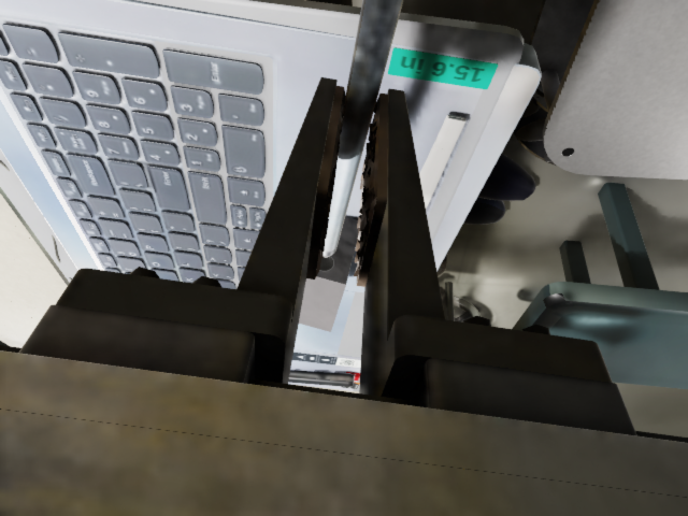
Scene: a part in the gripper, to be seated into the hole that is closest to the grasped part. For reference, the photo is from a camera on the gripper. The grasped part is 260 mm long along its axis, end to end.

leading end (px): (325, 255)
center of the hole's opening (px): (324, 262)
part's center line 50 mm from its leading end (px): (338, 199)
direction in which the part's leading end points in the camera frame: [-0.12, 0.39, 0.91]
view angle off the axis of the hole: 33°
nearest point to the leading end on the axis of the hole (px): (326, 250)
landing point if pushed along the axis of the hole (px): (323, 267)

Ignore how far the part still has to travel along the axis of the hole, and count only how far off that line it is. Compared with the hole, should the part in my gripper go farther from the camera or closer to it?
It should go farther from the camera.

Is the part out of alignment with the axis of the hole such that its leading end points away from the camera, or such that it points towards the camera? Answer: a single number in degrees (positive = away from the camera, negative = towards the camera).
11

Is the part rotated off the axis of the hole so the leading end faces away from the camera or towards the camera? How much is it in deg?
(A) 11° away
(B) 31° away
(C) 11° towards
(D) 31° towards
A
